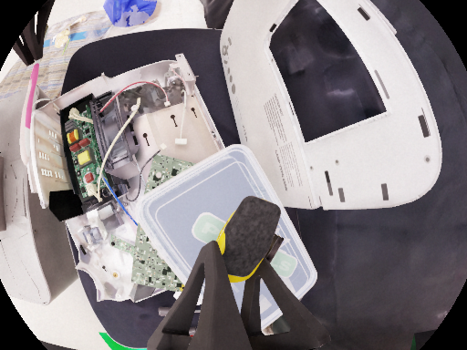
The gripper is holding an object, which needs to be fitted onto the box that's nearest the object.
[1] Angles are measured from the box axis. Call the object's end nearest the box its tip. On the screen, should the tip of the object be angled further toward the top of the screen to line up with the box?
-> No
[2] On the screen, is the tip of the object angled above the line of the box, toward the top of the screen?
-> Yes
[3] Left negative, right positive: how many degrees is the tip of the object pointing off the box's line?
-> -7°
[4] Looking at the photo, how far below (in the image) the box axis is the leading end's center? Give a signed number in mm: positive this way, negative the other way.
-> -21.5
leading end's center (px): [236, 236]
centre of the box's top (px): [246, 259]
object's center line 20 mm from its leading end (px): [249, 248]
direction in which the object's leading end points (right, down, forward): [-0.43, -0.09, 0.90]
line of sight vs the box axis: 30 degrees
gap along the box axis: 7.6 mm
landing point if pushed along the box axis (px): [232, 234]
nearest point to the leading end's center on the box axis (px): [250, 261]
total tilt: 14 degrees
